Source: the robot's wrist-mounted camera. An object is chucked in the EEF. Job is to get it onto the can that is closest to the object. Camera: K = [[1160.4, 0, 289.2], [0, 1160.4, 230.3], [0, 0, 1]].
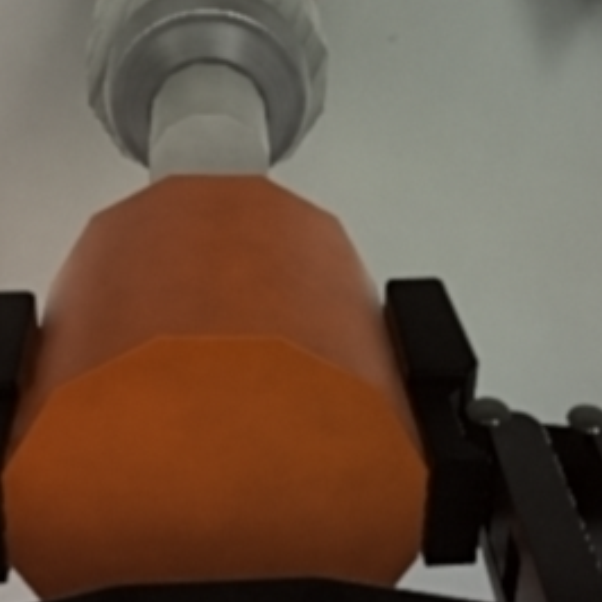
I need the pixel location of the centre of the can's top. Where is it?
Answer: (209, 169)
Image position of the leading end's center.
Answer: (214, 322)
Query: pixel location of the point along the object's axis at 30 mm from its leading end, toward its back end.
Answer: (216, 459)
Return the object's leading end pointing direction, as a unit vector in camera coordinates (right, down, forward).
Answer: [-0.06, -0.42, 0.90]
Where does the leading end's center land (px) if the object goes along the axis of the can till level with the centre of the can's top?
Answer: (212, 208)
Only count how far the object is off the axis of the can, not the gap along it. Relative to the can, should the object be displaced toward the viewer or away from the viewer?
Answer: Toward the viewer
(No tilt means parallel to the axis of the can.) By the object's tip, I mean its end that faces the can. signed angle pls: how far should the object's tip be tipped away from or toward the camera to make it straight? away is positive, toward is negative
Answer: -5.7°
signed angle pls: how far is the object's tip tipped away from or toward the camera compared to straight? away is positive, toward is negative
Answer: +5.7°
